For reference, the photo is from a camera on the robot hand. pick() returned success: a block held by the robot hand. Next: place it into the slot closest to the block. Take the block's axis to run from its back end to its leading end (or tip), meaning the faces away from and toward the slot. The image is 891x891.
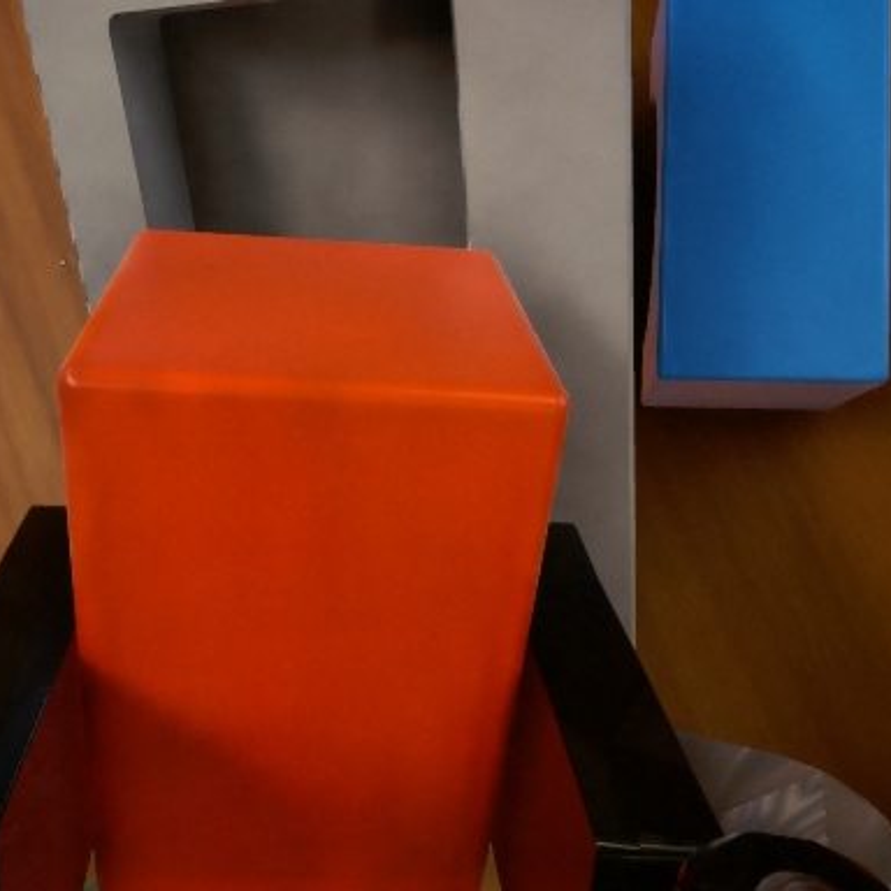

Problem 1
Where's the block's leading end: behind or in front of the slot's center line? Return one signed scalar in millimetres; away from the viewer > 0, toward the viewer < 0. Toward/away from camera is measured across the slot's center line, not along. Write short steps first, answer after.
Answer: Leading end at (304, 545), slot at (321, 334)
Gap along the axis ≈ 9.8 mm
Pushed straight in, it lands at (315, 499)
Its miss has a component of 159.9 px away from the viewer
Scale that way ≈ 9.18 px/mm
Offset = 159.9 / 9.18 = 17.4 mm
So: +17.4
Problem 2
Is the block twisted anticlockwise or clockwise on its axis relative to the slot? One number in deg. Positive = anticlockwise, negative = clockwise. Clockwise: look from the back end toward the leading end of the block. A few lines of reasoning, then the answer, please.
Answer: Across its leading end, its midline runs from (148, 539) to (456, 551)
Matched to the slot, that would run from (151, 562) to (456, 527)
So it's rolled about 10° clockwise
So: -10
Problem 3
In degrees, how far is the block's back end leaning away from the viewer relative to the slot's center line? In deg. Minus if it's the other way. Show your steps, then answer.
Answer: If it were straight, the block would be seen about 30° from end-on
It's seen about 33° from end-on
Its back end leans 33 - 30 = 3° away from the viewer, so its leading end points toward the viewer
So: +3
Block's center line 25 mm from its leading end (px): (297, 732)
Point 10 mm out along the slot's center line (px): (309, 367)
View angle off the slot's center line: 18 deg
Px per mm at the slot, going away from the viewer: 9.8
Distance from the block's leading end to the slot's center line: 17.9 mm
